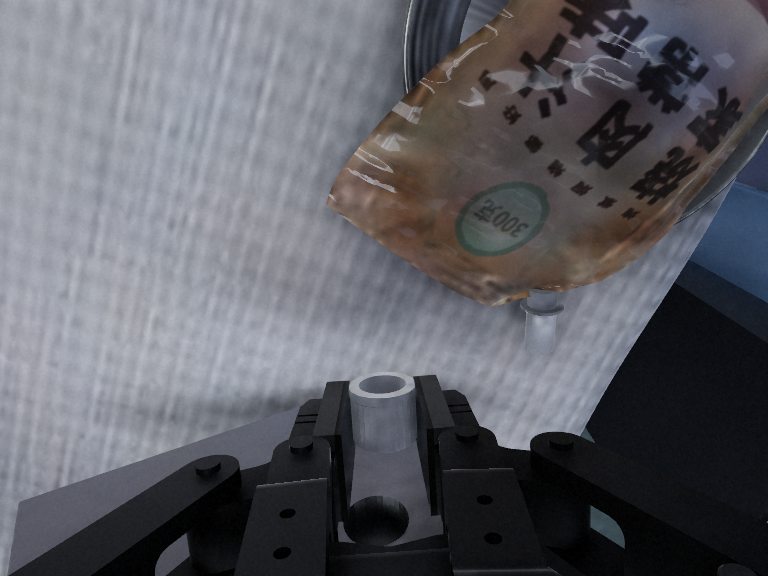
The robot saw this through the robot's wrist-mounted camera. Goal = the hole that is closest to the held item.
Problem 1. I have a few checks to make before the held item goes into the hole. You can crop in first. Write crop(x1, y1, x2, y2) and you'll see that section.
crop(290, 316, 550, 576)
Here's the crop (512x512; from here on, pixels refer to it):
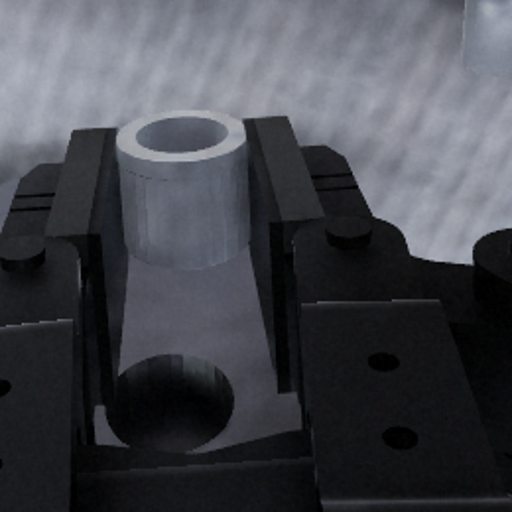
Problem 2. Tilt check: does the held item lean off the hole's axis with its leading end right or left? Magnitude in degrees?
Left, 1°
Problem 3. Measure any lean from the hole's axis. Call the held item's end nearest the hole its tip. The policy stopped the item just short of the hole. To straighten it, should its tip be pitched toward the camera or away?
Its tip should be pitched away from the camera.
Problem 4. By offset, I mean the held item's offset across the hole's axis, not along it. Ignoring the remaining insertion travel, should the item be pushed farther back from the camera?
No.
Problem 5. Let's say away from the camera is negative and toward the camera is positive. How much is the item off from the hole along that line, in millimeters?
-3.3 mm
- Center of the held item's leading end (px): (188, 239)
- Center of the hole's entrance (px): (169, 401)
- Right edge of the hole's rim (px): (234, 395)
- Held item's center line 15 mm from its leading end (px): (182, 144)
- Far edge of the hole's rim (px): (166, 354)
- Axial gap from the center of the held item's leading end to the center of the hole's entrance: 27.2 mm
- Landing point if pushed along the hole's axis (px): (198, 382)
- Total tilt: 9°
